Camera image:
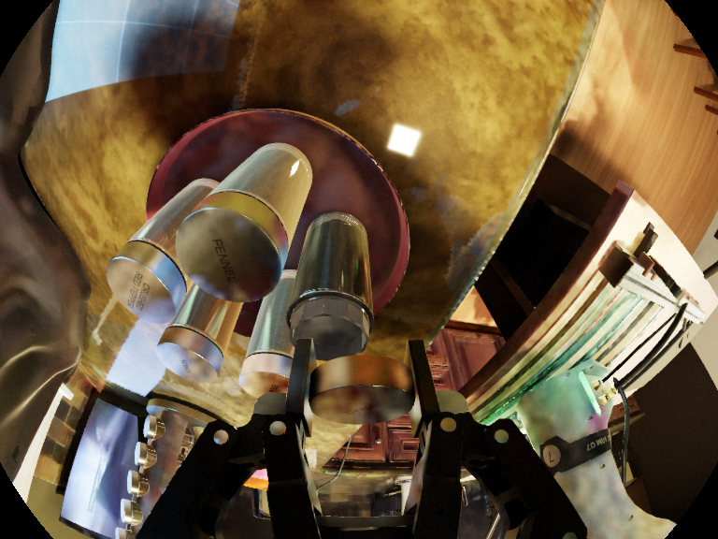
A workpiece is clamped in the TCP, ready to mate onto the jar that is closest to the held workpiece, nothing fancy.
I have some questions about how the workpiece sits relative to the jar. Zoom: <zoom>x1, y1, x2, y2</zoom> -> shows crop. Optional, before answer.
<zoom>230, 210, 510, 490</zoom>
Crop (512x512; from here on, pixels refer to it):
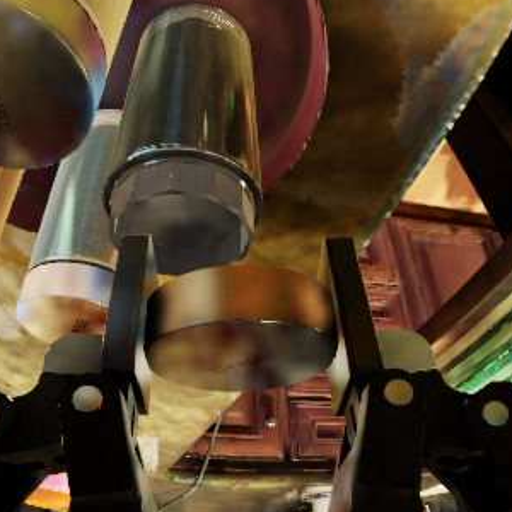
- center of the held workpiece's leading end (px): [239, 312]
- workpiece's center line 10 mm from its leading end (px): [241, 351]
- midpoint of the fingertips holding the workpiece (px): [238, 259]
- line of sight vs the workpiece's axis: 63°
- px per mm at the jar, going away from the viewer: 2.3
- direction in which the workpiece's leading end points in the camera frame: [-0.03, -0.65, 0.76]
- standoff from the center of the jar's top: 20.7 mm
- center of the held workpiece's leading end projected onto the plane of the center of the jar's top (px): [238, 242]
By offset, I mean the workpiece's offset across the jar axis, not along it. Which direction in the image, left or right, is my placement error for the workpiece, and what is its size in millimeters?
Right, 14.8 mm
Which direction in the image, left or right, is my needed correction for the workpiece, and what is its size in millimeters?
Left, 14.8 mm
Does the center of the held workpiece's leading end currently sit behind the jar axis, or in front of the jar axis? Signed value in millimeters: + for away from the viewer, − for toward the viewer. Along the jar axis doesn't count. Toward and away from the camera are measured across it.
0.8
